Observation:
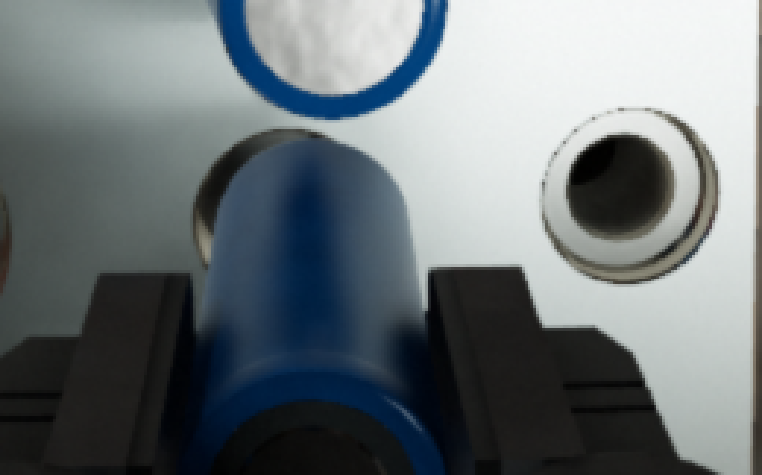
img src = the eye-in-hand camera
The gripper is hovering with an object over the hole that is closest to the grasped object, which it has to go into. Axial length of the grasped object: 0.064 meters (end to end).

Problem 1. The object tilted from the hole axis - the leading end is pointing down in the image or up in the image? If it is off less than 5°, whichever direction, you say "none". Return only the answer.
none
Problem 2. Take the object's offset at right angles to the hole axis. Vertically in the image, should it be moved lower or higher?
Lower
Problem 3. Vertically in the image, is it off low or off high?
High
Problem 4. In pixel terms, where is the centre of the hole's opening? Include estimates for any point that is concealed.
(287, 221)
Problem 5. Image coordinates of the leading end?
(312, 230)
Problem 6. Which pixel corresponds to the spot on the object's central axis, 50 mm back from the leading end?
(312, 424)
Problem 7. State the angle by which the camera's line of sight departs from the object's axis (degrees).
16°
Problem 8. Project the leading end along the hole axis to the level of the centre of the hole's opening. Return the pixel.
(292, 183)
